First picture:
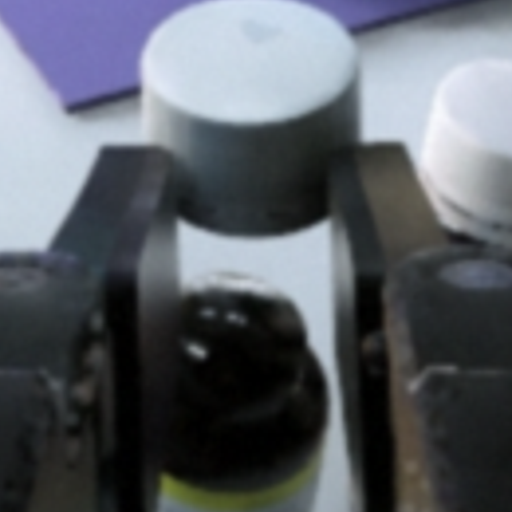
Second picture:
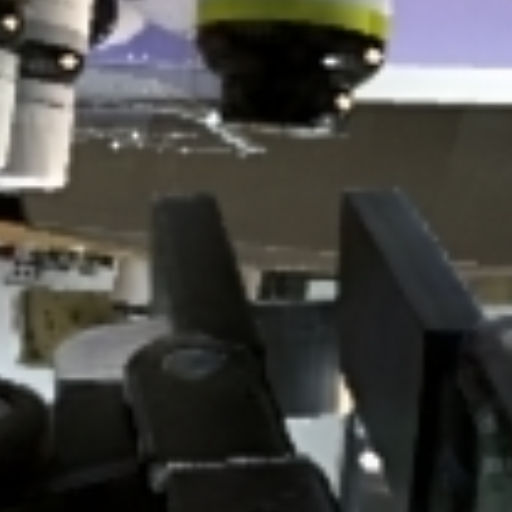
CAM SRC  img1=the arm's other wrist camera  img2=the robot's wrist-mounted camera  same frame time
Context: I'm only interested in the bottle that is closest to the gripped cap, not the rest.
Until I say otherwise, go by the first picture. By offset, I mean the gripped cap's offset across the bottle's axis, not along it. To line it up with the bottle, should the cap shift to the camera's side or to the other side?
the camera's side

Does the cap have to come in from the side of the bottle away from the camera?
Yes

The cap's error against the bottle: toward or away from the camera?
Away

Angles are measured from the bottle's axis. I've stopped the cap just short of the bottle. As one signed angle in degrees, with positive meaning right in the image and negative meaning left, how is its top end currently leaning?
-7.1°
